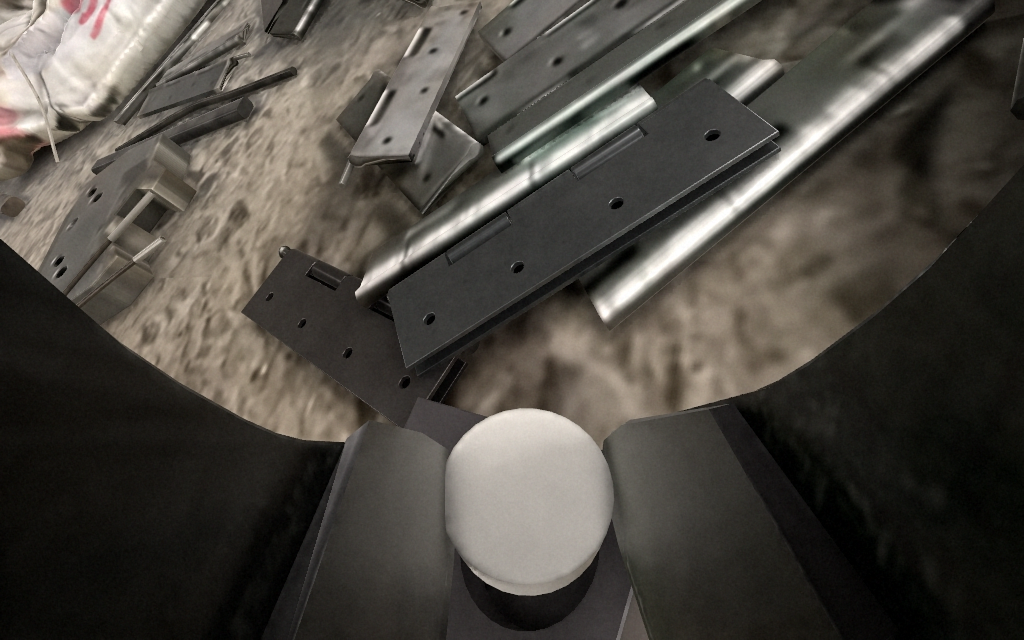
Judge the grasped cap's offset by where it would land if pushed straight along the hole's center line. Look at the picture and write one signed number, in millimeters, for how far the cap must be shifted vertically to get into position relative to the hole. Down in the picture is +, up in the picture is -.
+5.8 mm
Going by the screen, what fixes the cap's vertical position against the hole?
Bring it lower
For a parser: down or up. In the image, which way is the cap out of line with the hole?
up
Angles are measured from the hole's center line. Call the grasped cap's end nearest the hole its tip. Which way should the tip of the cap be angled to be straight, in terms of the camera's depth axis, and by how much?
Toward the camera, 22°
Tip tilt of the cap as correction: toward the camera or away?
As correction, the tip should be tilted 22° toward the camera.
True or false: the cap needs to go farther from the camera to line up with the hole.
True
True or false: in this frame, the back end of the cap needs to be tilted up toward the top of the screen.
False
